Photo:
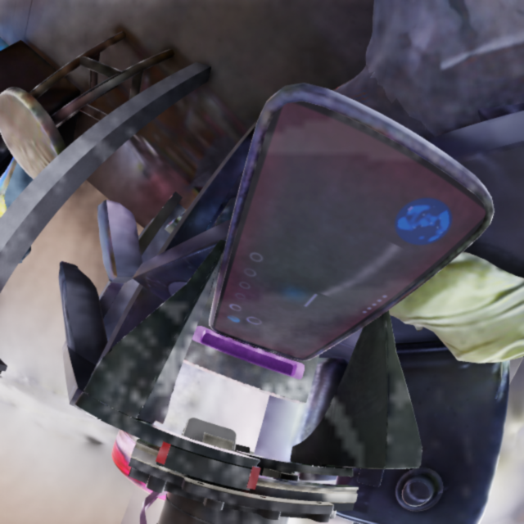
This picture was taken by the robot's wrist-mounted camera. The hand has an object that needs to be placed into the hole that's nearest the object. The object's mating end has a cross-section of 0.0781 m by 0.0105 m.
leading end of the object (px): (258, 342)
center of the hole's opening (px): (249, 353)
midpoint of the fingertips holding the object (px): (300, 288)
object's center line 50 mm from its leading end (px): (279, 317)
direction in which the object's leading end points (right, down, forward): [-0.25, 0.55, 0.80]
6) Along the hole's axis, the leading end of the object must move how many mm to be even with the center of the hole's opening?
Can't tell exactly when looking along the axis: about 0 to 21 mm. A side view would help.
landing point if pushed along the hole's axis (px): (256, 345)
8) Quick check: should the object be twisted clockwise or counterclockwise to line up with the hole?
clockwise
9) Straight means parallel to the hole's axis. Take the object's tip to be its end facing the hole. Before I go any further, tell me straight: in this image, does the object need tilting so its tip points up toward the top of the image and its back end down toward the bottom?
Yes
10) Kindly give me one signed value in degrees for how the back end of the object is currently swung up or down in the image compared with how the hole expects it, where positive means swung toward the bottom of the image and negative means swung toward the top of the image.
-5°
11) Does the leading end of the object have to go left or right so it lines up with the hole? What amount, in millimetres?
left, 5.5 mm
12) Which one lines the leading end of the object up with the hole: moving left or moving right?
left
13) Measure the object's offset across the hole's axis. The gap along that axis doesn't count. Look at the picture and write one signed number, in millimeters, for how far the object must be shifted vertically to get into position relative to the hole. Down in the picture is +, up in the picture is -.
+6.9 mm
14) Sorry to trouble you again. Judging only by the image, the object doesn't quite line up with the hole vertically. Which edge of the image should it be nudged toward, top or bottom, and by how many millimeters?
Bottom, 6.9 mm
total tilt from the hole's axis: 6 degrees
